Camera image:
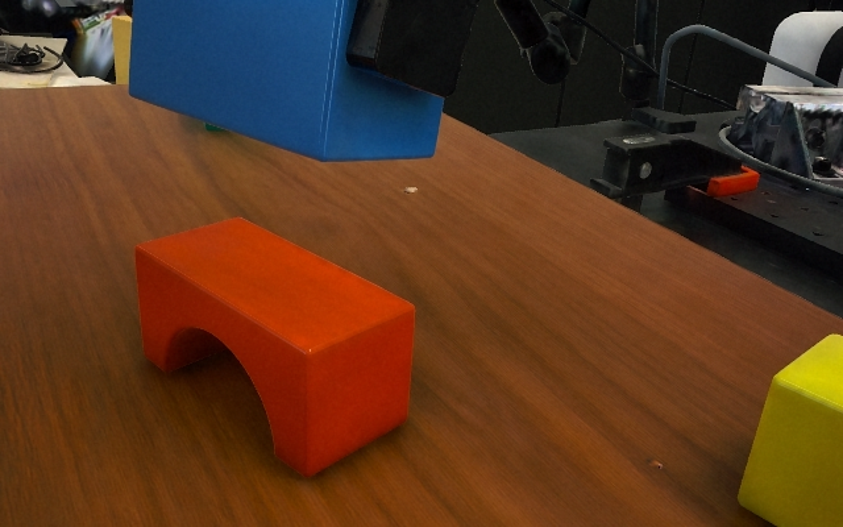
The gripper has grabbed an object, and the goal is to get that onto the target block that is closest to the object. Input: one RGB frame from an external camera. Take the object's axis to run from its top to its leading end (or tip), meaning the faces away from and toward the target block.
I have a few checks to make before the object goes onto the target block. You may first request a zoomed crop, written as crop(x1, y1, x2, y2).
crop(40, 0, 550, 510)
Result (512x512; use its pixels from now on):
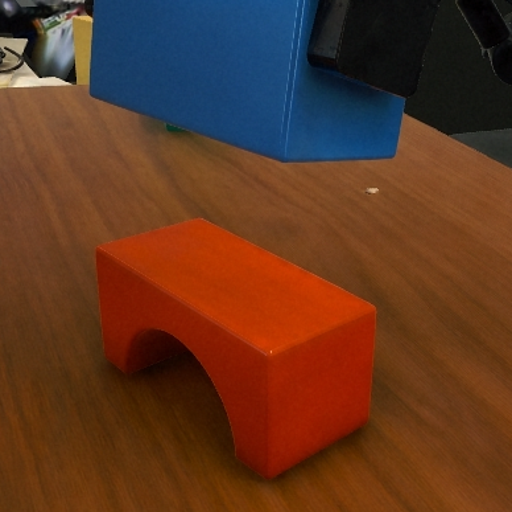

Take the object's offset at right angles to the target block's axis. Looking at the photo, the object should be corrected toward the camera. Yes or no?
No

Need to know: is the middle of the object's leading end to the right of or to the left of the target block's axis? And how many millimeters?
0.8 mm right

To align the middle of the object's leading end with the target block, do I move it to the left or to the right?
Left

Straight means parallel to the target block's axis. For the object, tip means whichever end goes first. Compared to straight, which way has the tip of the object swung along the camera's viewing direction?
Toward the camera

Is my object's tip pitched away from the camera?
No.

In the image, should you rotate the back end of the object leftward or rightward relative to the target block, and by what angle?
Leftward, 5°

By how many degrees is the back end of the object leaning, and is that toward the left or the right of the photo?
5°, toward the right.

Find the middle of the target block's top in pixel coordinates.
[230, 274]

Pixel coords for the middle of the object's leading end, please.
[234, 127]

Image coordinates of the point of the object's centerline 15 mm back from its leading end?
[242, 46]

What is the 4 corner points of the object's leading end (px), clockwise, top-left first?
[84, 96], [200, 100], [399, 160], [282, 165]

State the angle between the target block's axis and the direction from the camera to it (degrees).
64

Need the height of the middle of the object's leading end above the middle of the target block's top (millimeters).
33.1

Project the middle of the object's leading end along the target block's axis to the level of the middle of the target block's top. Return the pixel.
[233, 282]

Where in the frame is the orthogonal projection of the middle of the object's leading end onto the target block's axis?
[230, 121]
